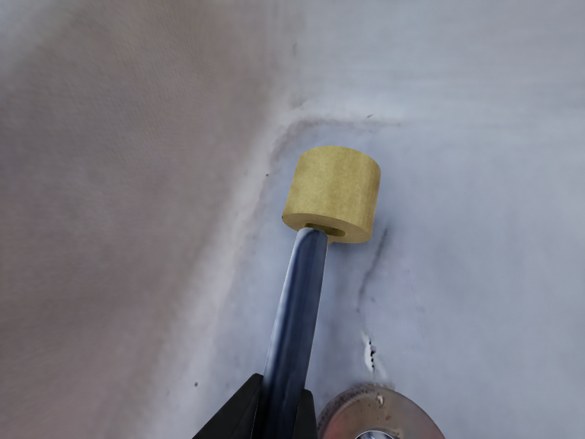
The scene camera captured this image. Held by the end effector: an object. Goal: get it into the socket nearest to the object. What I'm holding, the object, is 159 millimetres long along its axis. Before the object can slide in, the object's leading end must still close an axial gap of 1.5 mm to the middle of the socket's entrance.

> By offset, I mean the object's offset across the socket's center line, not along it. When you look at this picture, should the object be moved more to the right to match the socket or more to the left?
right

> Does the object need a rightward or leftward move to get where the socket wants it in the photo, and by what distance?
Rightward, 4.0 mm

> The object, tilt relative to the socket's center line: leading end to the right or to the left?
Left

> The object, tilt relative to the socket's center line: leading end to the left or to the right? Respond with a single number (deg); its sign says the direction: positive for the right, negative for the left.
-1.9

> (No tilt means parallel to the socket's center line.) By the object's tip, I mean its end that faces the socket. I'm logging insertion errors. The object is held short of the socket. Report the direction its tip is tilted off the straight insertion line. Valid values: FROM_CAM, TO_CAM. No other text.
FROM_CAM

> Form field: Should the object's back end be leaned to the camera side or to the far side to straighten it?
The back end should be leaned 3.0° to the far side.
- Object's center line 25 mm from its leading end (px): [301, 293]
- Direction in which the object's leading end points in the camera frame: [0.22, -0.92, 0.33]
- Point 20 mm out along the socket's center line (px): [313, 278]
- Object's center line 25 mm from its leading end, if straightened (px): [299, 292]
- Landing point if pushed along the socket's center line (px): [315, 225]
